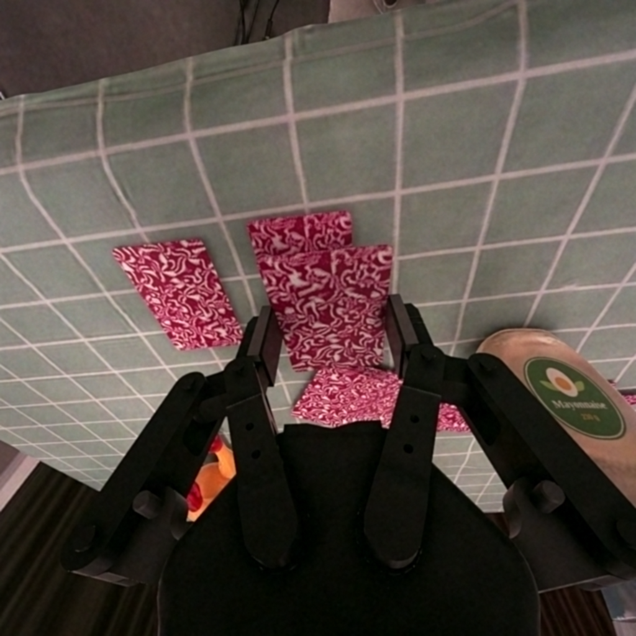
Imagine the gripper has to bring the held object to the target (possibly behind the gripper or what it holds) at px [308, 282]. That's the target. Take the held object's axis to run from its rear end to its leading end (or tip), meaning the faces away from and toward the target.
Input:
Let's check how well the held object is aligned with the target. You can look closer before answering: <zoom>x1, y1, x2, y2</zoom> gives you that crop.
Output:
<zoom>170, 140, 430, 400</zoom>
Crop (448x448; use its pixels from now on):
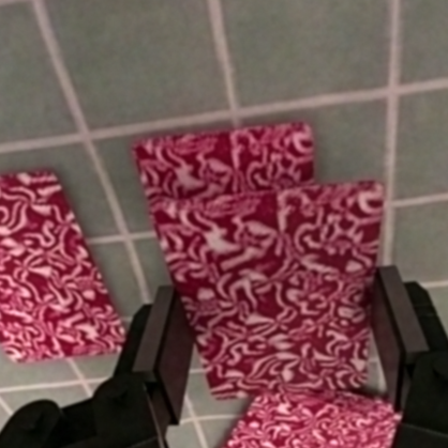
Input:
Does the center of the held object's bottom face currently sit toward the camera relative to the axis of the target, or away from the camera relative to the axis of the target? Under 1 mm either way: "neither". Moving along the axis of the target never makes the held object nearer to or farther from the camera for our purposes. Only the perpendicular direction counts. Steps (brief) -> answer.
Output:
Leading end at (278, 307), target at (238, 246)
Gap along the axis ≈ 36.4 mm
Pushed straight on, it lands at (276, 242)
Its miss has a component of 4.8 px toward the camera
Scale that way ≈ 2.32 px/mm
Offset = 4.8 / 2.32 = 2.1 mm
Final answer: Toward
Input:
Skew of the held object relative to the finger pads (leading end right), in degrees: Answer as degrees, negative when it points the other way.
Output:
-1
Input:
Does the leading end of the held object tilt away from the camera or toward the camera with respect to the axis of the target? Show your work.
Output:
Leading end at (278, 307)
10 mm back along its center line: (280, 333)
If it were straight, that would be at (279, 330)
The difference has a component of 2.7 px away from the camera
At about 2.51 px/mm, that's 2.7 / 2.51 = 1.1 mm
Its rear end leans asin(1.1 / 10) = 6° that way, so its leading end points toward the camera
Final answer: Toward
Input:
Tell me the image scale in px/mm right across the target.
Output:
2.7
